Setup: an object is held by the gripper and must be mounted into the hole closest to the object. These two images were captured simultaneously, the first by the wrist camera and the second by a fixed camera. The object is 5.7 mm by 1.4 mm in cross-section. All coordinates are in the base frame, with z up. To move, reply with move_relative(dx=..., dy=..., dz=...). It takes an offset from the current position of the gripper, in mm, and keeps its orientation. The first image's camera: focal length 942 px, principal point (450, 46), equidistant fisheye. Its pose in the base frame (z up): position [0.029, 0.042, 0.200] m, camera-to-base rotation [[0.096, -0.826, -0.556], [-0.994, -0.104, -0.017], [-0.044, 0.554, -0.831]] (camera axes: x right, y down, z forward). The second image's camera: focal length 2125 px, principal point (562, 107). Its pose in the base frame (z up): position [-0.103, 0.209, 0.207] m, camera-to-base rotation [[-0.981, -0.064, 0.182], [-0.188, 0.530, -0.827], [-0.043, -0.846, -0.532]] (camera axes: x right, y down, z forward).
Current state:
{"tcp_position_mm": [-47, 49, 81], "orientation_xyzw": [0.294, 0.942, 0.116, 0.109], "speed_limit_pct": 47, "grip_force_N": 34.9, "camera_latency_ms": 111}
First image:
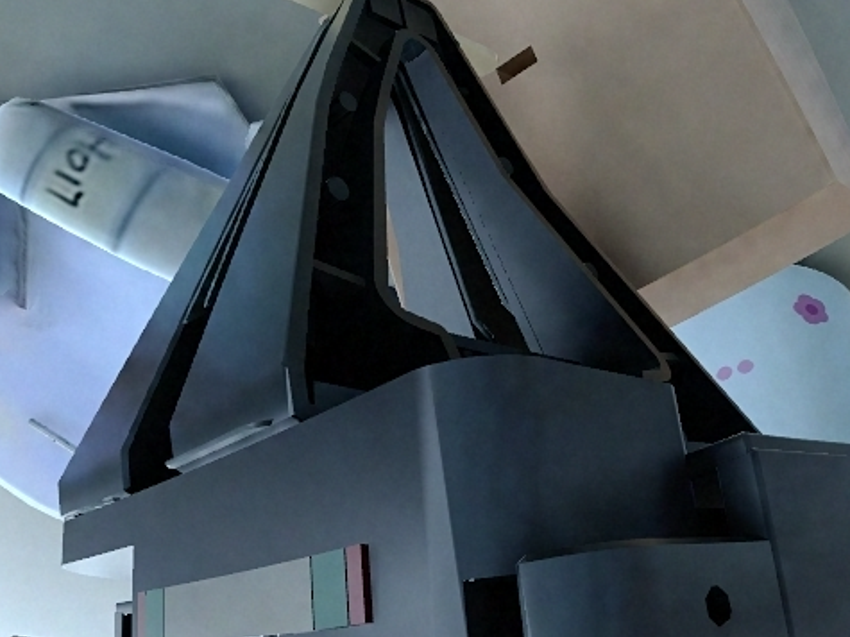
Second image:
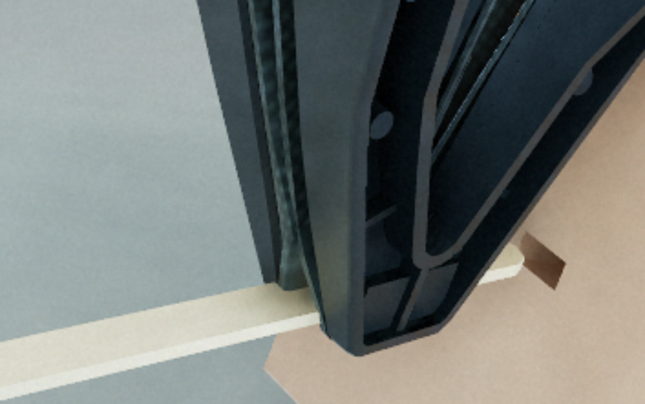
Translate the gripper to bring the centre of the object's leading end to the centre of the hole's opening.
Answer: move_relative(dx=-2, dy=-4, dz=-4)

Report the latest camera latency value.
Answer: 111 ms
